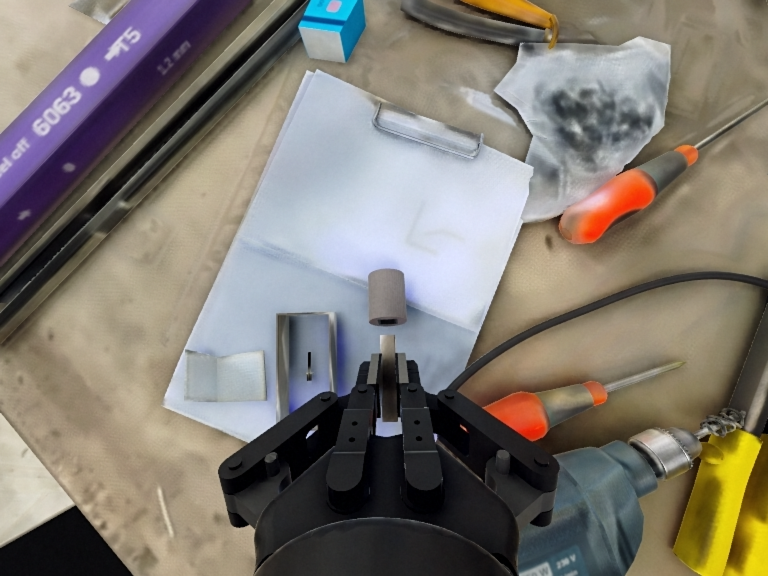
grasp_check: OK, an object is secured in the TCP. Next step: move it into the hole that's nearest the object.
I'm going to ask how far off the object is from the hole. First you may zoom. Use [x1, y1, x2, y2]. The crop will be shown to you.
[320, 300, 430, 410]
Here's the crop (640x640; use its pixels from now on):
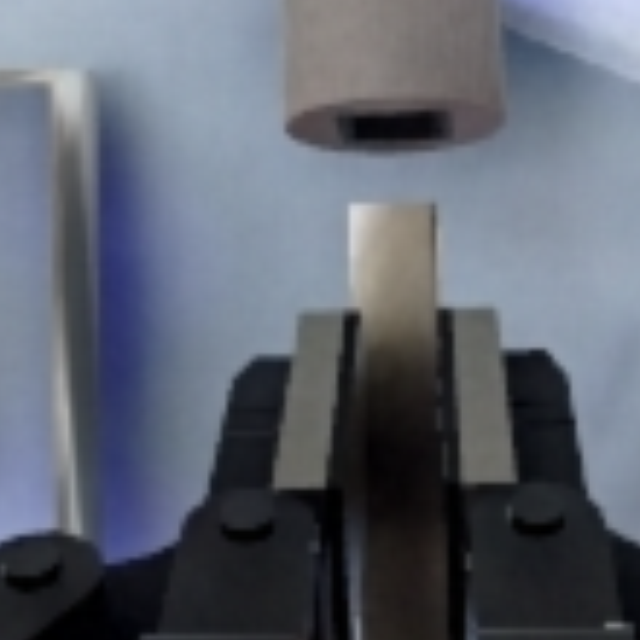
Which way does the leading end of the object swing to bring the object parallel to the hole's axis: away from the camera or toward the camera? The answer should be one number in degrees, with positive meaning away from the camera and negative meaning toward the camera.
0.7
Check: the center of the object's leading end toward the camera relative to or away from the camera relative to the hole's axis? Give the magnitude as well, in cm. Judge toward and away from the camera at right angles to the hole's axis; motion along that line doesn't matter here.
Can't tell exactly from this view: somewhere between 0.90 cm toward and 0.30 cm away. A closer look or another angle would help.
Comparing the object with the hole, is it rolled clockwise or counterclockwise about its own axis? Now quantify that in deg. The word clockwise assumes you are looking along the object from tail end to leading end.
Unclear from this view: probably between 18.0 degrees clockwise and 15.0 degrees counterclockwise. I'd look again from closer, or from another side.
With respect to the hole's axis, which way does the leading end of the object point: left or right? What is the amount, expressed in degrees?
0.1 degrees right
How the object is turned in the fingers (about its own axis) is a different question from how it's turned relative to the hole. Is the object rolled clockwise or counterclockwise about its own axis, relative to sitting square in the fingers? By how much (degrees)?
Can't tell exactly from this view: somewhere between 22.0 degrees clockwise and 10.0 degrees counterclockwise. A closer look or another angle would help.
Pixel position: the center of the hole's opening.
(394, 126)
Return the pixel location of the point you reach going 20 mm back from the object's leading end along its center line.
(400, 383)
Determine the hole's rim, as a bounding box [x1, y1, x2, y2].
[344, 112, 442, 141]
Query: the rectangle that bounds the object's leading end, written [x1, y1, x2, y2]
[349, 200, 439, 222]
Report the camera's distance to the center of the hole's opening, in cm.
22.2 cm
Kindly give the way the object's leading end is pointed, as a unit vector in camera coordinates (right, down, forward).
[-0.03, -0.93, 0.36]
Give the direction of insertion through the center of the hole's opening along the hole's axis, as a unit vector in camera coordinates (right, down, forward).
[-0.03, -0.93, 0.37]
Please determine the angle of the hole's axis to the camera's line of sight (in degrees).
74.8
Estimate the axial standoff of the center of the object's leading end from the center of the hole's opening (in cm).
1.10
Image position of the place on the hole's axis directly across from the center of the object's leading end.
(398, 215)
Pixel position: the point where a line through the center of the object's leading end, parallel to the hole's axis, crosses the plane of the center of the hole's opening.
(391, 122)
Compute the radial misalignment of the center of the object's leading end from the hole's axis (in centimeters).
0.23
